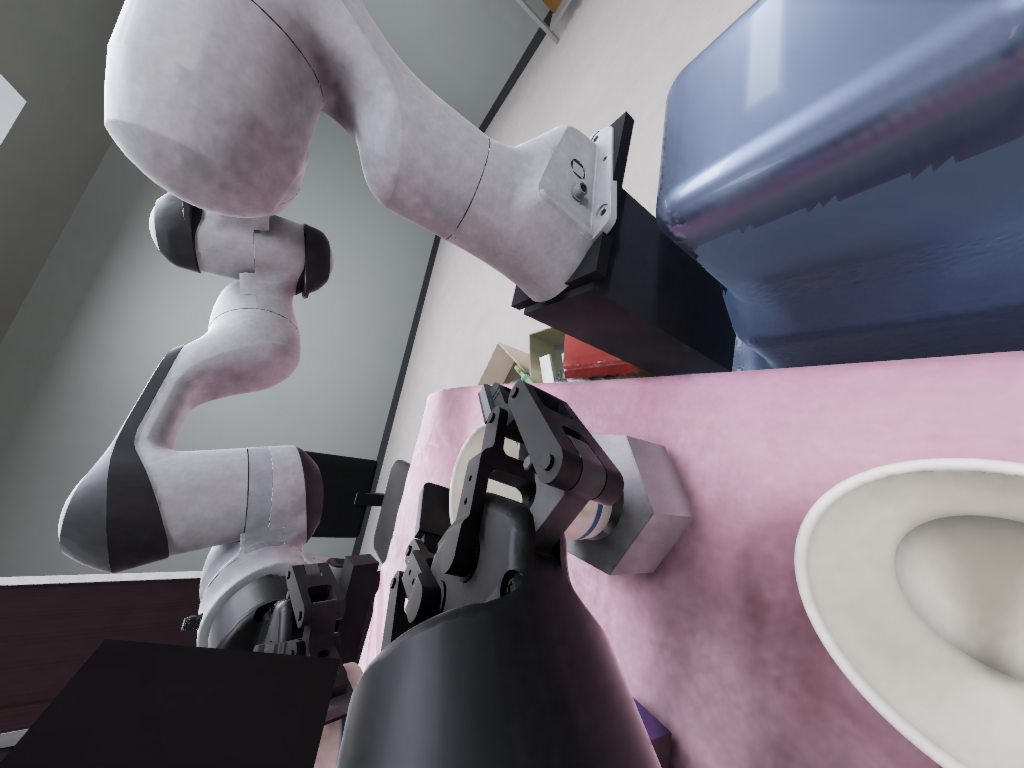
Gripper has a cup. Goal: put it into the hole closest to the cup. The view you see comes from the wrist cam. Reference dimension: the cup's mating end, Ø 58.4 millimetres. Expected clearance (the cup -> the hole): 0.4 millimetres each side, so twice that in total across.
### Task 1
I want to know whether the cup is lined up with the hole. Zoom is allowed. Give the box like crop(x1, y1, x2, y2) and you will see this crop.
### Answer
crop(420, 360, 640, 580)
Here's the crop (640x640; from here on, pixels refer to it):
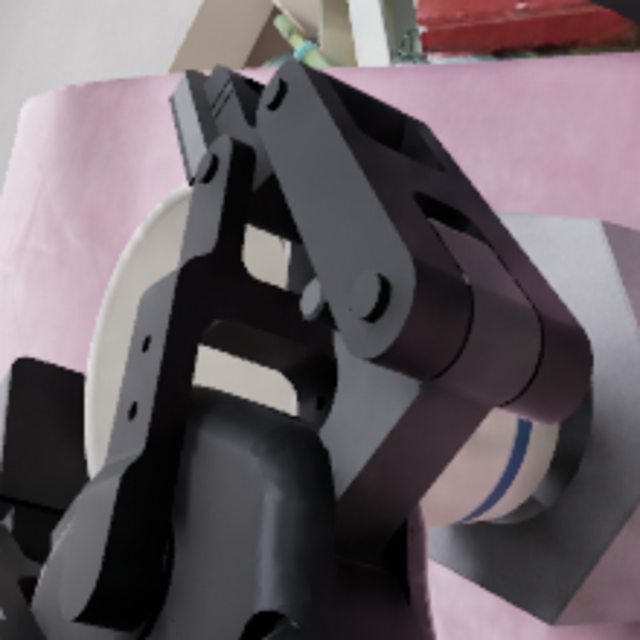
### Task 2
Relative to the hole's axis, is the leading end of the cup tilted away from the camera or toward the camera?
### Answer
Away
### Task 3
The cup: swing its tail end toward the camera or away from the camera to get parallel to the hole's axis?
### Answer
Away
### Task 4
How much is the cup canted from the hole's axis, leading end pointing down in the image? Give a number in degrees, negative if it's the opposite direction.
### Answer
1
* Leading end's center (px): (468, 401)
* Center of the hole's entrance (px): (490, 388)
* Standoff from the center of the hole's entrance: 6.7 mm
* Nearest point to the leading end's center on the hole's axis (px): (471, 386)
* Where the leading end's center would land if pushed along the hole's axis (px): (488, 403)
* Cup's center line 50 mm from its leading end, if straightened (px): (302, 382)
